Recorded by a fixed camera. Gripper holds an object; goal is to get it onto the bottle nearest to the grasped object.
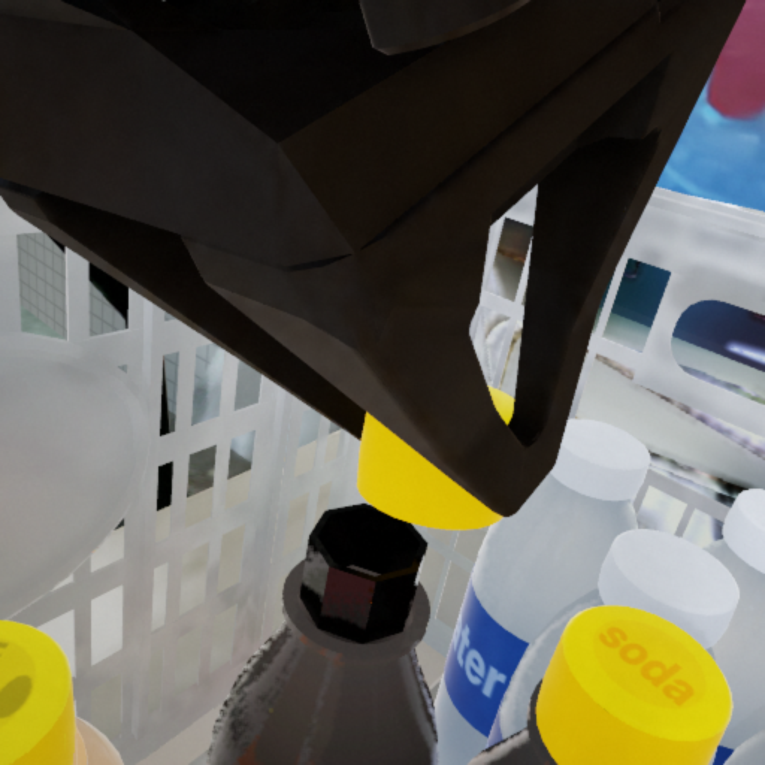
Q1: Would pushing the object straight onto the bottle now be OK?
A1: No. Tilt the object's upper end 3 deg right and 9 deg towards the camera, pivoting on its leading end. Move the object 0.0094 m left. Then slide it straight on.

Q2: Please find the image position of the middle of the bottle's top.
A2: (369, 539)

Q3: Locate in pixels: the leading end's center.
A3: (431, 492)

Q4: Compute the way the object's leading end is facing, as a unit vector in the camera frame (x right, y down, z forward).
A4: [-0.15, 0.95, 0.28]

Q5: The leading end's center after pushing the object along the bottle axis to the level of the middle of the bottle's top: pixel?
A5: (416, 553)
